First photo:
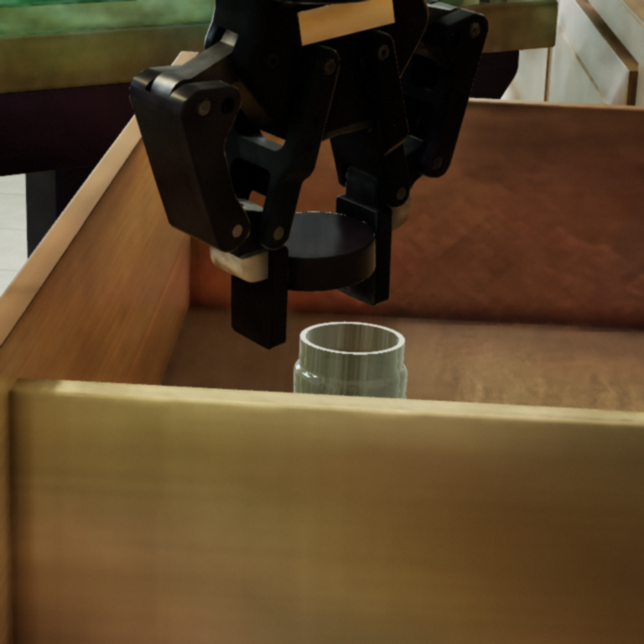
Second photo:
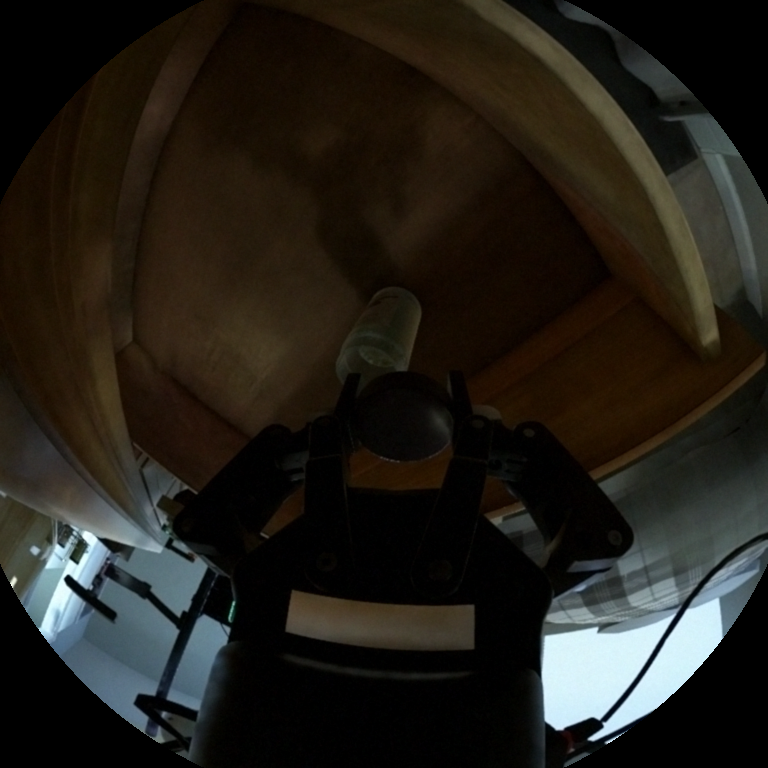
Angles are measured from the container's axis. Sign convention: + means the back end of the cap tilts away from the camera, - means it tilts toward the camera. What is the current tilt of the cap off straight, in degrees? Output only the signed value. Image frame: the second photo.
-6
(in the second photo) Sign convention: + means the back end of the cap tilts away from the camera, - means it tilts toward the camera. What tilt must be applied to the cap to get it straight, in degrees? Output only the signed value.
+6
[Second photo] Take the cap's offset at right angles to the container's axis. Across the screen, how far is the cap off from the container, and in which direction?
23.3 mm to the right
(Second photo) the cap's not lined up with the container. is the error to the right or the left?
to the right
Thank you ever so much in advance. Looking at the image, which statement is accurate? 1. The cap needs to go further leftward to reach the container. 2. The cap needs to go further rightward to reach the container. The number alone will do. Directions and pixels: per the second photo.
1
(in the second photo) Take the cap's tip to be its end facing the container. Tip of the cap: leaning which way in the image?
Left
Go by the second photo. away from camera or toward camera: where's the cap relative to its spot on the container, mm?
toward camera, 14.0 mm
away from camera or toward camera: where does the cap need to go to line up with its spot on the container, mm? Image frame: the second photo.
away from camera, 14.0 mm
